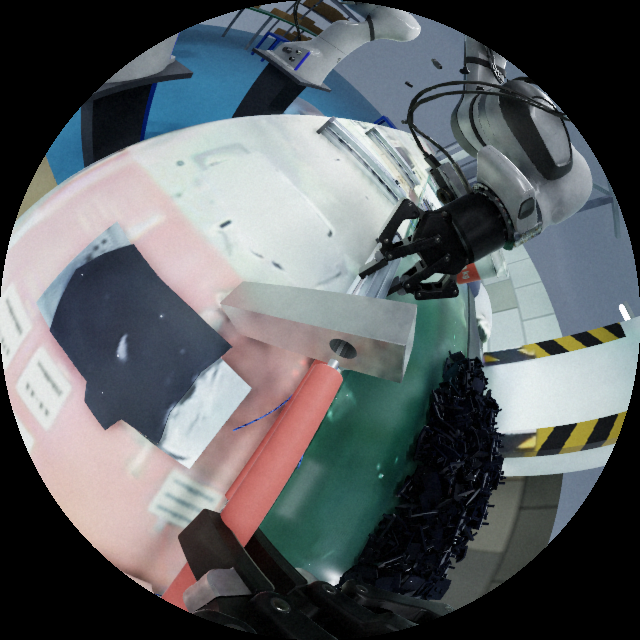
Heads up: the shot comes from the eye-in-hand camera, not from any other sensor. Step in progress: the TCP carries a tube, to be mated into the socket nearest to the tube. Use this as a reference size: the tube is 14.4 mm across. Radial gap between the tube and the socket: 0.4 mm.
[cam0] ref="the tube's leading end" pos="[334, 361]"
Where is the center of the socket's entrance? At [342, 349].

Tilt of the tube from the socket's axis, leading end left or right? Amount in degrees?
1 degree left
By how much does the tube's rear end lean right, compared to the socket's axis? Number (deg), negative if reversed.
+1
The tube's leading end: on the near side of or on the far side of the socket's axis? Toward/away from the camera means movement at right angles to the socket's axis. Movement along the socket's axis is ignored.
near side
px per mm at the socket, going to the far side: 1.0
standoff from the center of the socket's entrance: 10 mm
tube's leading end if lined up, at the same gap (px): [334, 364]
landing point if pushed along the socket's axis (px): [343, 345]
